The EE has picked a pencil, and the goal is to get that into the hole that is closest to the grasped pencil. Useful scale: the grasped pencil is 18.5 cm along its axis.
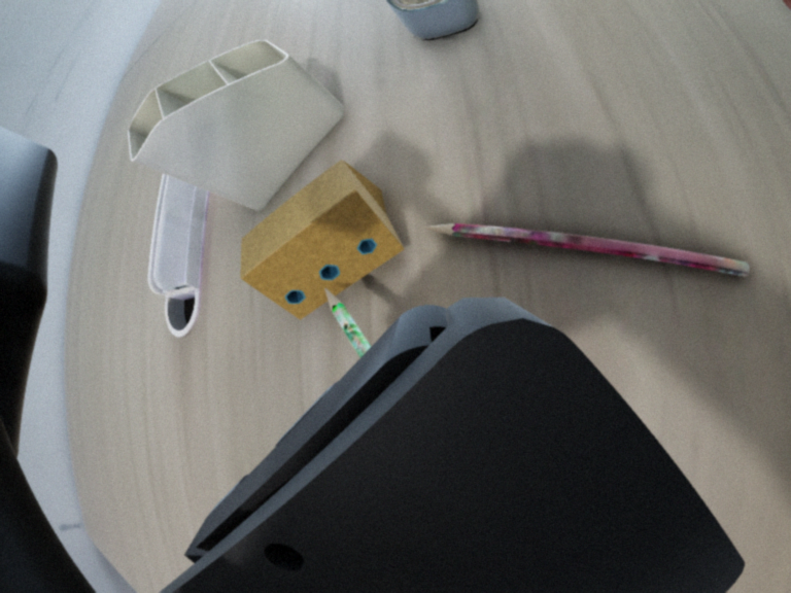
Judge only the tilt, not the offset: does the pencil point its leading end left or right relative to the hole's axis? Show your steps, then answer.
Leading end at (325, 288)
30 mm back along its center line: (346, 322)
If it were straight, that would be at (335, 331)
The difference has a component of 12.5 px right
At about 2.07 px/mm, that's 12.5 / 2.07 = 6.0 mm
Its back end leans asin(6.0 / 30) = 12° that way, so its leading end points left
=> left

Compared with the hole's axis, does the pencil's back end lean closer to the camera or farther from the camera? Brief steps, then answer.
Leading end at (325, 288)
30 mm back along its center line: (346, 322)
If it were straight, that would be at (335, 331)
The difference has a component of 4.1 px closer to the camera
At about 1.3 px/mm, that's 4.1 / 1.3 = 3.2 mm
Its back end leans asin(3.2 / 30) = 6° that way, so its leading end points farther from the camera
=> closer

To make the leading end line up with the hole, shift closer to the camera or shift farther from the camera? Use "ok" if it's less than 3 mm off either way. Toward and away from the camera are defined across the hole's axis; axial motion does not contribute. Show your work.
Leading end at (325, 288), hole at (329, 272)
Gap along the axis ≈ 7.0 mm
Pushed straight in, it lands at (323, 280)
Its miss has a component of 5.8 px farther from the camera
Scale that way ≈ 1.34 px/mm
Offset = 5.8 / 1.34 = 4.3 mm
=> closer
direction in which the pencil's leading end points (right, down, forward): [-0.48, -0.56, 0.68]
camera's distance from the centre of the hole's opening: 19.8 cm
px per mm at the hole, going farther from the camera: 1.4
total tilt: 13 degrees
